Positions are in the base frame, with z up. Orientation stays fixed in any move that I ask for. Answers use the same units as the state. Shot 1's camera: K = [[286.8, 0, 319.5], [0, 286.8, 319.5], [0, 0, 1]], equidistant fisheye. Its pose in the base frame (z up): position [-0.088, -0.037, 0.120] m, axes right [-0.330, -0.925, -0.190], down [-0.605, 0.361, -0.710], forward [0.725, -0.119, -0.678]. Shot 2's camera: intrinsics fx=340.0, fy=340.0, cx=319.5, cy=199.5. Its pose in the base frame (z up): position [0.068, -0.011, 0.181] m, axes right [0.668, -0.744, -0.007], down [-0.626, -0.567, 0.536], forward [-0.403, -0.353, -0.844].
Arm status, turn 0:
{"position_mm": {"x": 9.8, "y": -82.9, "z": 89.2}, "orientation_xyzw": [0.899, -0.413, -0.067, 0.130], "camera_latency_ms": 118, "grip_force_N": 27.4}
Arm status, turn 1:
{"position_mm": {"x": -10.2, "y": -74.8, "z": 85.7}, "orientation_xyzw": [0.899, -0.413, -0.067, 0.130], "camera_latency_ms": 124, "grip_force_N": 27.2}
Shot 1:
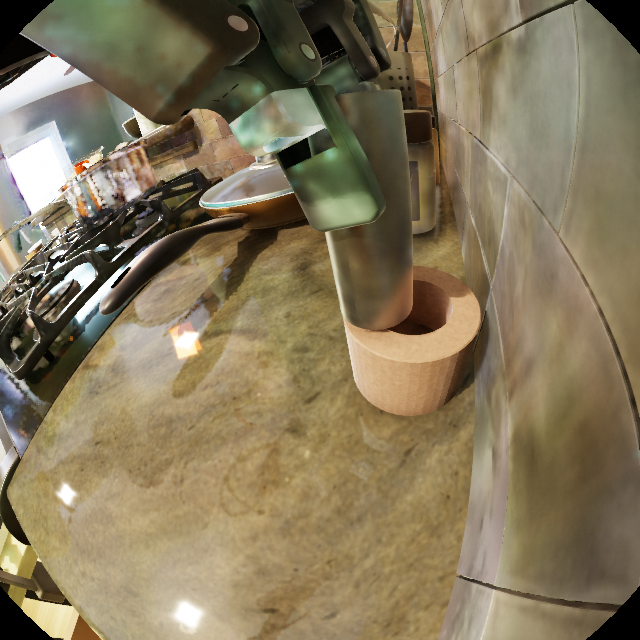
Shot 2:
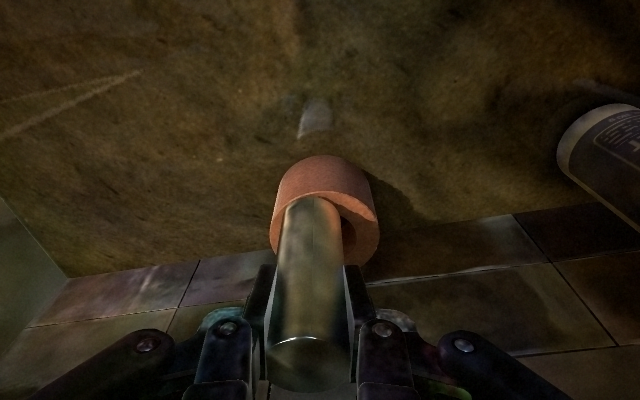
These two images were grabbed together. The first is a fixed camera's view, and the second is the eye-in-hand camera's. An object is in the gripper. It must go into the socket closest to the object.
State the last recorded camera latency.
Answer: 124 ms
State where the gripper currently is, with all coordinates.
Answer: {"x": -10.2, "y": -74.8, "z": 85.7}
